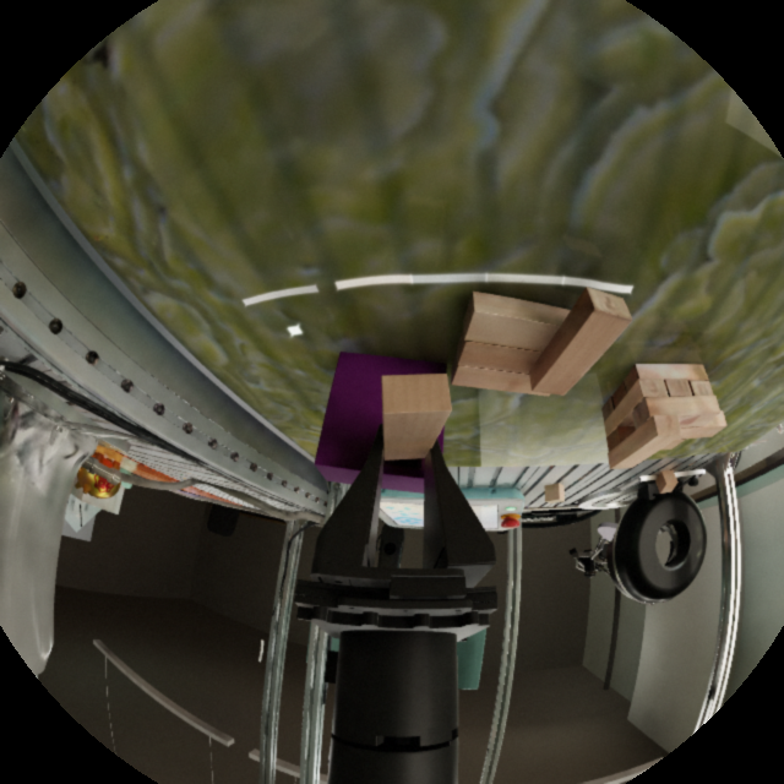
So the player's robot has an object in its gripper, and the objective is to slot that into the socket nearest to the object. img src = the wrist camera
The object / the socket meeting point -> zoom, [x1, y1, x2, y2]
[330, 370, 470, 510]
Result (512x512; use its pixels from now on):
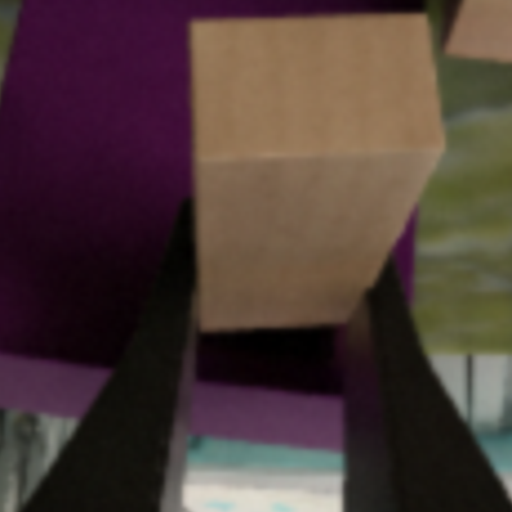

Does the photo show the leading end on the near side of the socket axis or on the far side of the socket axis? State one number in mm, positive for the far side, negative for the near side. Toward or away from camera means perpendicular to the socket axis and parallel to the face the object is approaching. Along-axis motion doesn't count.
0.7

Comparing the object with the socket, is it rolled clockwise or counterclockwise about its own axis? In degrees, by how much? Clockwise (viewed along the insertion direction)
Counterclockwise, 10 degrees

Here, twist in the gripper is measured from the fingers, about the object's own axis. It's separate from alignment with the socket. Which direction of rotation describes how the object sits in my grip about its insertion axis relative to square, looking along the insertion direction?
Counterclockwise

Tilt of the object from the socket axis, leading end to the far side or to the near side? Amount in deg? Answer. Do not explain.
Far side, 4 degrees

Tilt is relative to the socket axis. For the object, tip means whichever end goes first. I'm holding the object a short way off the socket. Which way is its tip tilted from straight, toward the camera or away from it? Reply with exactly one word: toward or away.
away
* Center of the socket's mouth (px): (256, 299)
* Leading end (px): (273, 282)
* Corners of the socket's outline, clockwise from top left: (181, 238), (342, 257), (334, 360), (167, 340)
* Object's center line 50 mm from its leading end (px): (296, 171)
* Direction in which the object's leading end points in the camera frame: [-0.02, 0.42, 0.91]
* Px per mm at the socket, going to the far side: 5.8
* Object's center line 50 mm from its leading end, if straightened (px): (300, 144)
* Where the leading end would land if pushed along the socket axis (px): (270, 297)
